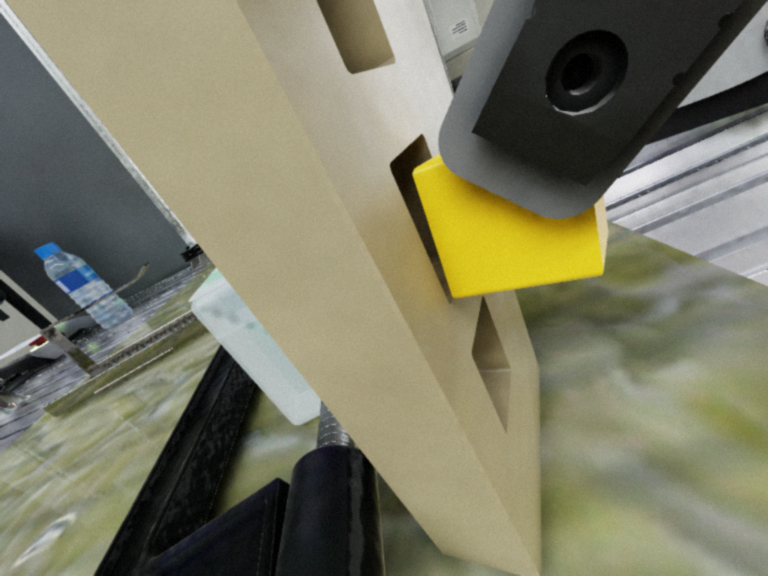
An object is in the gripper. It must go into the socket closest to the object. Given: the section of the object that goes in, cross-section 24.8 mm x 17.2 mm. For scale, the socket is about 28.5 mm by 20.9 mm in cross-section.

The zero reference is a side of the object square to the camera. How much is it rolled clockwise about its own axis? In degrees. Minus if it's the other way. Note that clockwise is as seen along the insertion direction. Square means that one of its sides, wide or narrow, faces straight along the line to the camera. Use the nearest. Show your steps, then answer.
Across its leading end, its midline runs from (425, 160) to (462, 280)
Square to the camera, that would run from (430, 160) to (458, 285)
So it's rolled about 14° counterclockwise
=> -14
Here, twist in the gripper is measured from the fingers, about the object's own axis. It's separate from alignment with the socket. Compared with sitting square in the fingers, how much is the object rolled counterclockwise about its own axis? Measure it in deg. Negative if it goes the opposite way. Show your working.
Across its leading end, its midline runs from (425, 160) to (462, 280)
Square in the fingers, that would run from (423, 162) to (463, 277)
So it's rolled about 5° clockwise
=> -5
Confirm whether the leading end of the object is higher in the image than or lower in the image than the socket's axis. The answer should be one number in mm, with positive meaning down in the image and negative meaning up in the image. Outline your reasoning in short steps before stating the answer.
Leading end at (445, 224), socket at (436, 217)
Gap along the axis ≈ 1.3 mm
Pushed straight in, it lands at (438, 226)
Its miss has a component of 9.0 px down in the image
Scale that way ≈ 5.14 px/mm
Offset = 9.0 / 5.14 = 1.8 mm
=> 1.8
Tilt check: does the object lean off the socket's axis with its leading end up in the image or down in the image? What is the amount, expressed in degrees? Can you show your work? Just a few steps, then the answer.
Leading end at (445, 224)
10 mm back along its center line: (497, 211)
If it were straight, that would be at (497, 209)
The difference has a component of 1.2 px down in the image
At about 5.62 px/mm, that's 1.2 / 5.62 = 0.2 mm
Its back end leans asin(0.2 / 10) = 1° that way, so its leading end points up in the image
=> 1 degree up
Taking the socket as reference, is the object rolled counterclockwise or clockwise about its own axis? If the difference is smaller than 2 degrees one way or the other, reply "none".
clockwise
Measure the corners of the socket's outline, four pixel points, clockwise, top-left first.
(388, 164), (422, 132), (467, 251), (450, 307)
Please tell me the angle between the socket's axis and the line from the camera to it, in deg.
70
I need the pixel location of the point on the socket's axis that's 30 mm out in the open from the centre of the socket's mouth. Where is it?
(622, 162)
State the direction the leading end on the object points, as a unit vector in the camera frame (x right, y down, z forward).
[-0.85, 0.15, 0.50]
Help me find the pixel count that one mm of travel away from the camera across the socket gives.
1.8
